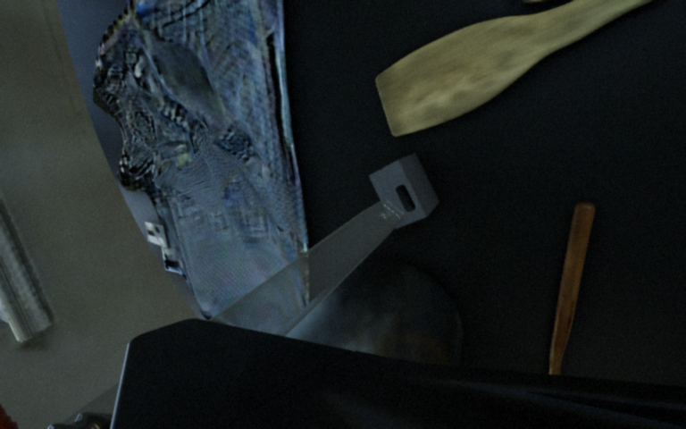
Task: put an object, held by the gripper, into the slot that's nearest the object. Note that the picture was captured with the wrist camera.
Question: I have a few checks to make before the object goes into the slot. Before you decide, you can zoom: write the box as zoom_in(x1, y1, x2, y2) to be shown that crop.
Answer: zoom_in(330, 160, 430, 260)
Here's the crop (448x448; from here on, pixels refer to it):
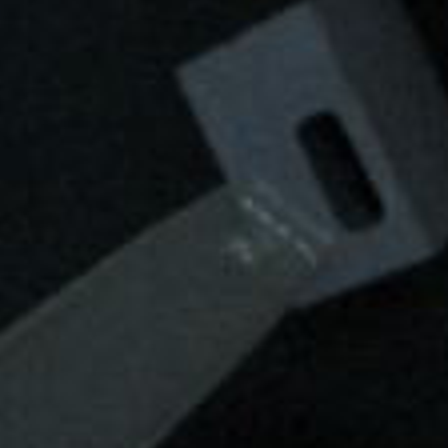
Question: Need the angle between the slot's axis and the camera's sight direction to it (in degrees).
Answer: 21.7°
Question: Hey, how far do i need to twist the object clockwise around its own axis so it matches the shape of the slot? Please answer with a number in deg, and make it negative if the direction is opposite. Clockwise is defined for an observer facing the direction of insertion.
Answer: 26.7
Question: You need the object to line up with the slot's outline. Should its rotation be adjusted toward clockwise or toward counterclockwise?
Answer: It should be adjusted toward clockwise.
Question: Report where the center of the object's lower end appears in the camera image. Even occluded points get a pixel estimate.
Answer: [284, 218]
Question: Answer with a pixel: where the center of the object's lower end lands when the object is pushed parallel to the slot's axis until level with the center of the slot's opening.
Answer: [324, 186]
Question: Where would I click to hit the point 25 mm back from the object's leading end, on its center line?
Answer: [232, 259]
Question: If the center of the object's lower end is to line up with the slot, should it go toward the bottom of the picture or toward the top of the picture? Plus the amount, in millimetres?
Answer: up, 2.6 mm
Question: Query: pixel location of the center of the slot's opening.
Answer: [340, 172]
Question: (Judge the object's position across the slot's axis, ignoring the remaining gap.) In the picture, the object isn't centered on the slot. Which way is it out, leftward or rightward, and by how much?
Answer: Leftward, 2.3 mm
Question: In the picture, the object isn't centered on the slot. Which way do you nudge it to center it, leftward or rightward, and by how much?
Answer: Rightward, 2.3 mm
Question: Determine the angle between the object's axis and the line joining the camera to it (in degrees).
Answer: 19.5°
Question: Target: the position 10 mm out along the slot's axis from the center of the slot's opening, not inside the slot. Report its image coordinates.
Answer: [320, 188]
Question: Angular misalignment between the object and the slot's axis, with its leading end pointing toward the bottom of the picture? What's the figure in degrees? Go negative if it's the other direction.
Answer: 3.6
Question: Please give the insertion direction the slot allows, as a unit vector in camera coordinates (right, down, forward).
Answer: [0.47, -0.28, 0.84]
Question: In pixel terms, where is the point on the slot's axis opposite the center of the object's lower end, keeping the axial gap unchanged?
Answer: [300, 203]
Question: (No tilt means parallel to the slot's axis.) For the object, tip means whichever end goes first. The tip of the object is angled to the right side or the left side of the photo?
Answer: It is angled to the left side.
